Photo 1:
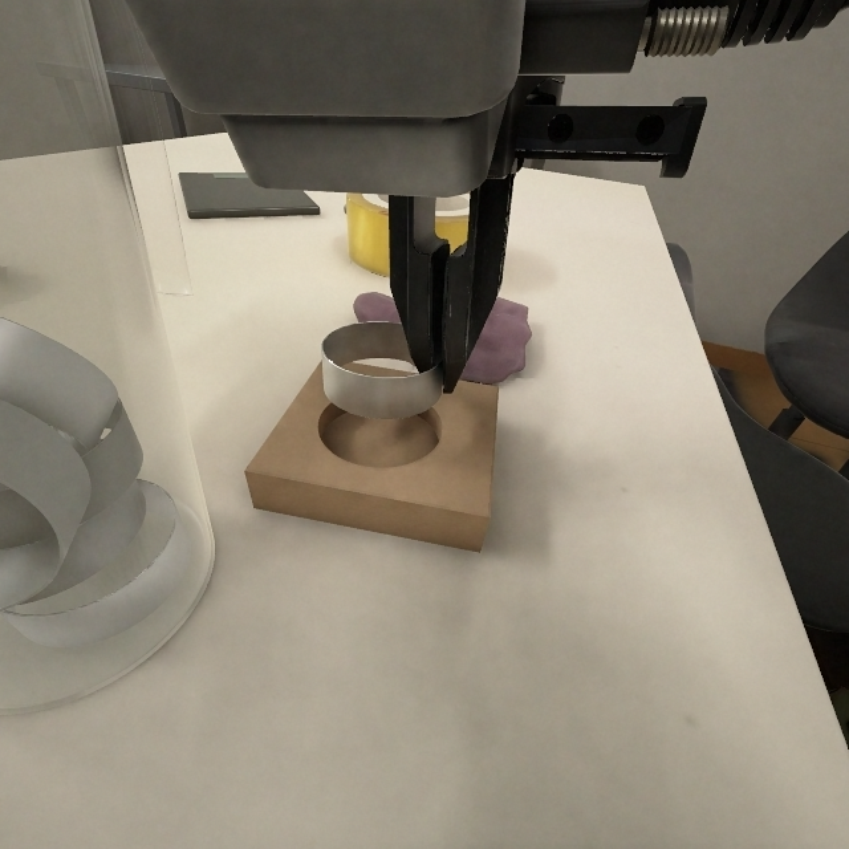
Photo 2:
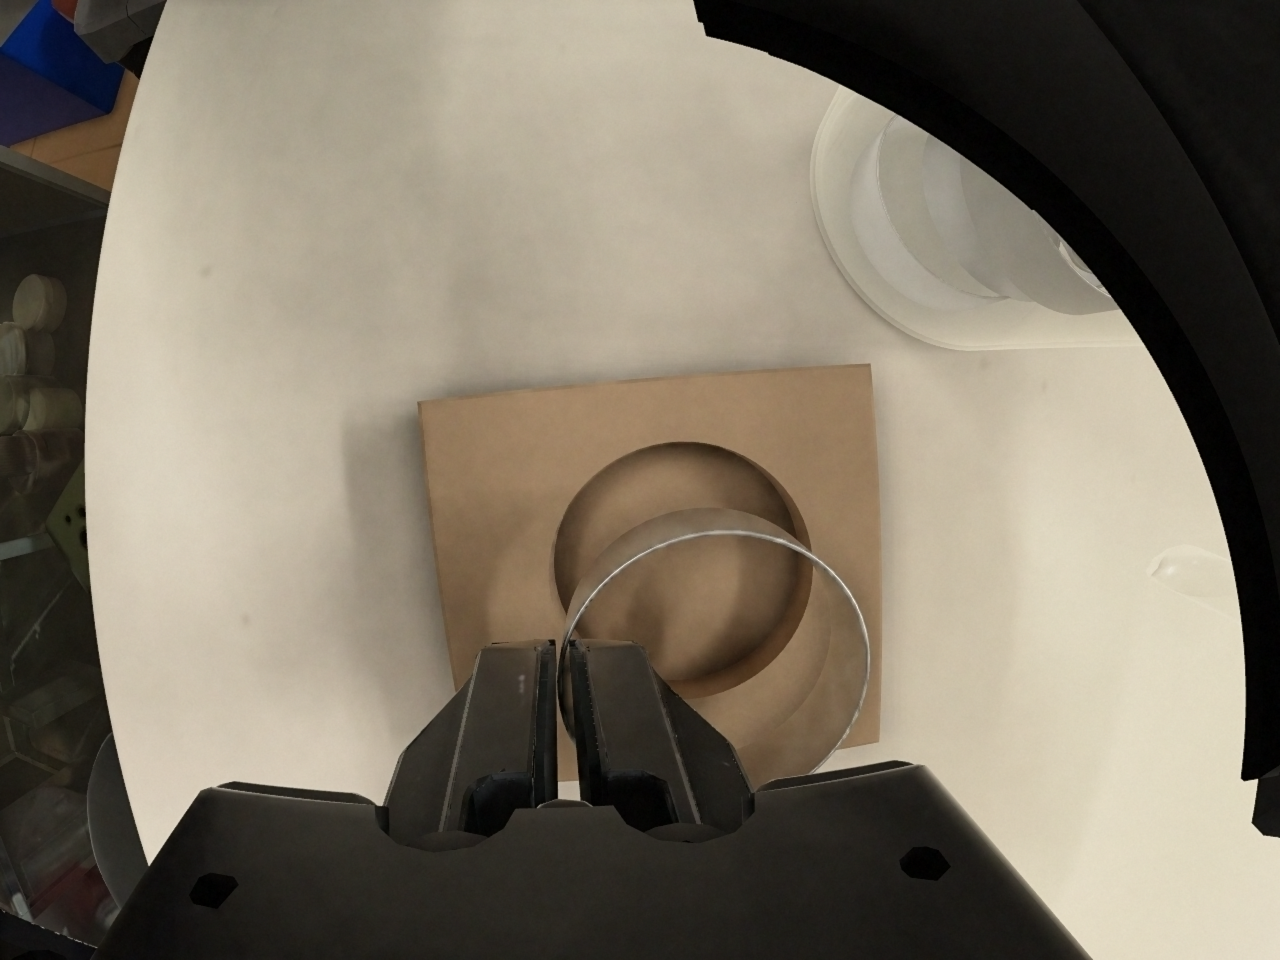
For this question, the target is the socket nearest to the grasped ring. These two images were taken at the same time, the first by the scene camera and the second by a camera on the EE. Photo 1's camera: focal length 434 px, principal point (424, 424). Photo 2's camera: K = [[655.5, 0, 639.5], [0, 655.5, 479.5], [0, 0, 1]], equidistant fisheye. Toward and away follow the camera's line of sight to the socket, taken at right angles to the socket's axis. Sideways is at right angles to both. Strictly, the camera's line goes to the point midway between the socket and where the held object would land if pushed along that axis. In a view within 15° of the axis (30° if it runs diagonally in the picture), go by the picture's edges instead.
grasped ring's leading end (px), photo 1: (383, 385)
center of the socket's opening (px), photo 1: (381, 423)
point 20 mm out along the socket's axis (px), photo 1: (382, 382)
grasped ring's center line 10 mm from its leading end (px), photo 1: (384, 363)
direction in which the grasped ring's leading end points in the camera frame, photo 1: [-0.08, 0.80, 0.59]
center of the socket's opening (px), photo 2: (683, 576)
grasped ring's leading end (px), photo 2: (702, 642)
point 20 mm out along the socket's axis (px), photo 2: (695, 605)
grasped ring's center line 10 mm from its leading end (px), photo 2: (711, 666)
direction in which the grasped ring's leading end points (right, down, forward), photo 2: [-0.05, -0.14, 0.99]
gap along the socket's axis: 13 mm
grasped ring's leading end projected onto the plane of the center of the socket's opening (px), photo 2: (694, 621)
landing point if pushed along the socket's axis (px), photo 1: (382, 409)
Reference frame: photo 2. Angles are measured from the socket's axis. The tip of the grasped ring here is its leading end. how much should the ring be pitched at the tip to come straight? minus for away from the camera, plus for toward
-3°
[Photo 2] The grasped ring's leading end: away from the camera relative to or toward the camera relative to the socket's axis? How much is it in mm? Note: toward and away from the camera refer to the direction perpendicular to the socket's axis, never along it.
9 mm away
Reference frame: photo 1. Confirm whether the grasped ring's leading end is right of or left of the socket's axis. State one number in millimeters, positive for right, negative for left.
1
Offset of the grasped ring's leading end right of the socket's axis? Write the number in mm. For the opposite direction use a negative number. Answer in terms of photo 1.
1
